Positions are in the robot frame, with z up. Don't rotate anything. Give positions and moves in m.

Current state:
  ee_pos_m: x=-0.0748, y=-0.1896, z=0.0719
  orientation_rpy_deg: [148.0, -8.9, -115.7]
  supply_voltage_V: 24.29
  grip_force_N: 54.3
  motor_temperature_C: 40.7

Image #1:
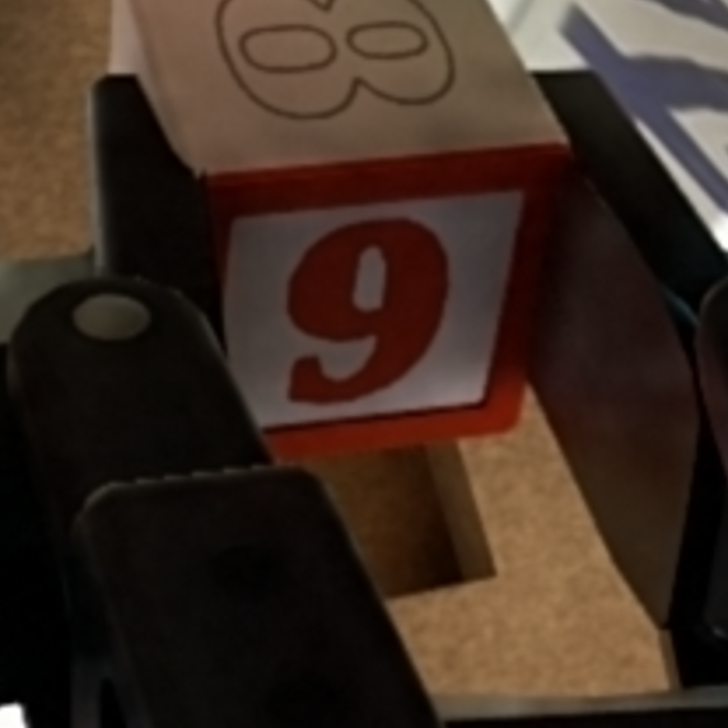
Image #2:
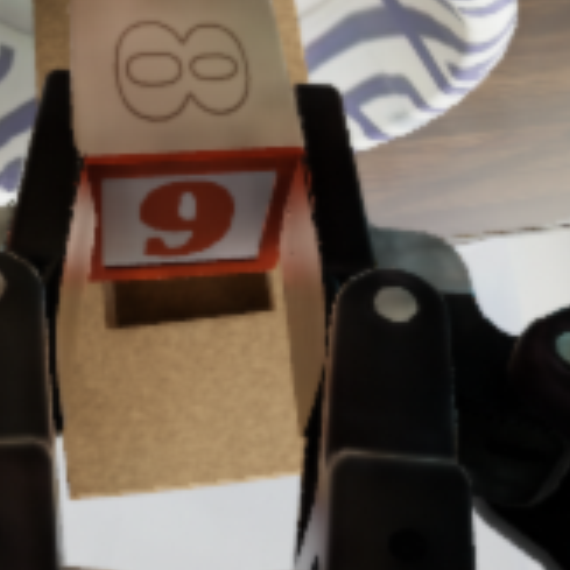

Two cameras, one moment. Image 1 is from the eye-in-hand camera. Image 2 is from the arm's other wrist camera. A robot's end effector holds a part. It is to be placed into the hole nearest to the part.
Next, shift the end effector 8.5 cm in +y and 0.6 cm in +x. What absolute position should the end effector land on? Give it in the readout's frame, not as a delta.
x=-0.0688, y=-0.1046, z=0.0719
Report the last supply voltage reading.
24.29 V
